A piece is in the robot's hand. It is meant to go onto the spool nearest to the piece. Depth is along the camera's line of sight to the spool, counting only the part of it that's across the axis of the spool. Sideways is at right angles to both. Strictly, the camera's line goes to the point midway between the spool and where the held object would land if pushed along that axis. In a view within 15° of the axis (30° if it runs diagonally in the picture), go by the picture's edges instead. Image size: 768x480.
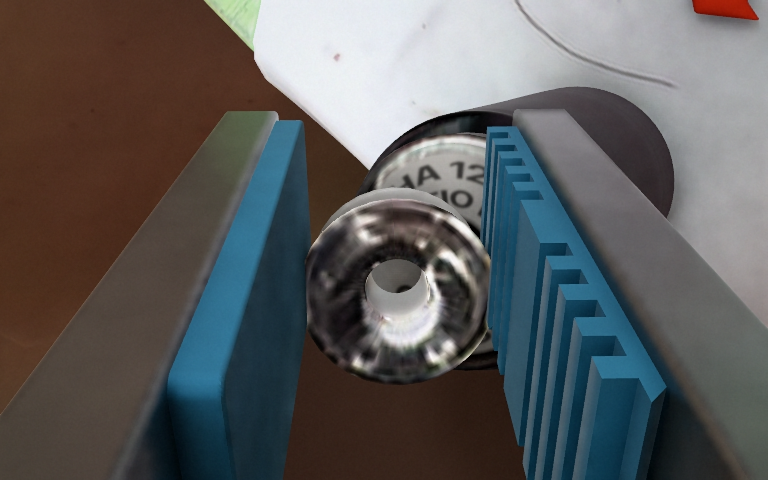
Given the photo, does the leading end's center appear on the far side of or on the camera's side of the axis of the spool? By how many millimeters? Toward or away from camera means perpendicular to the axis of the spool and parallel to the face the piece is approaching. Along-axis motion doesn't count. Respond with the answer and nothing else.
4.4 mm to the far side
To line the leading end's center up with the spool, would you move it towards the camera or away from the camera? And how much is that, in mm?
4.4 mm towards
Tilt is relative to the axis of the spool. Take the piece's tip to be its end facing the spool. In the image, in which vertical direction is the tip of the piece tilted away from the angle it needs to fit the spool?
Up
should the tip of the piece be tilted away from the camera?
no
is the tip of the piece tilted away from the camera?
yes
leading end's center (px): [396, 269]
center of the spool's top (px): [452, 255]
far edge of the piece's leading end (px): [329, 316]
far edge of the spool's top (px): [360, 308]
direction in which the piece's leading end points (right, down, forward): [0.00, -0.27, 0.96]
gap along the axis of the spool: 7.8 mm
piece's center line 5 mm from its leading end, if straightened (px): [380, 277]
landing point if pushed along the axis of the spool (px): [417, 257]
